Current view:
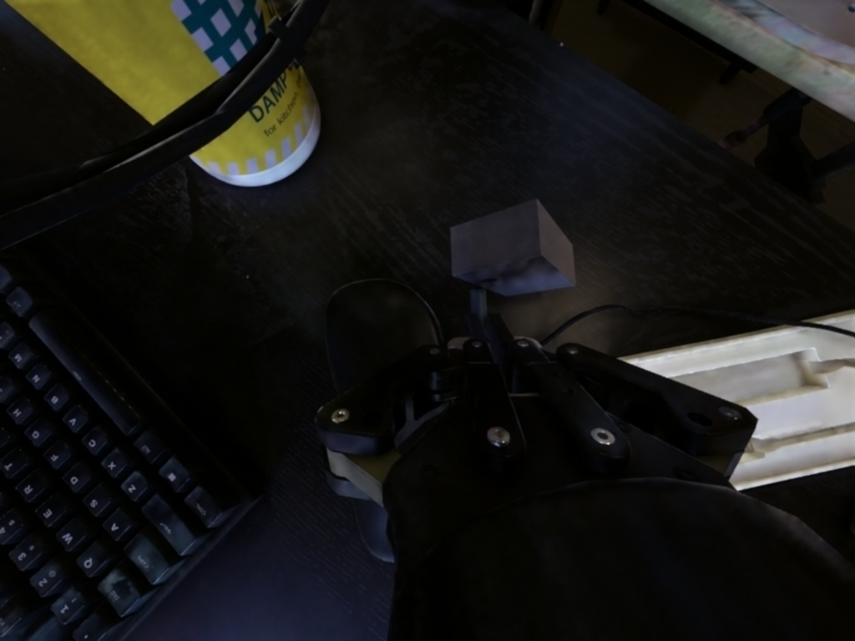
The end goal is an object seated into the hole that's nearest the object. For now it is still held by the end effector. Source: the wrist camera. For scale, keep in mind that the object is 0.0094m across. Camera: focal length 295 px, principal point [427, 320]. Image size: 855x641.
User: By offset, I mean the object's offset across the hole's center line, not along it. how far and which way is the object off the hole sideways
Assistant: 7.0 mm left
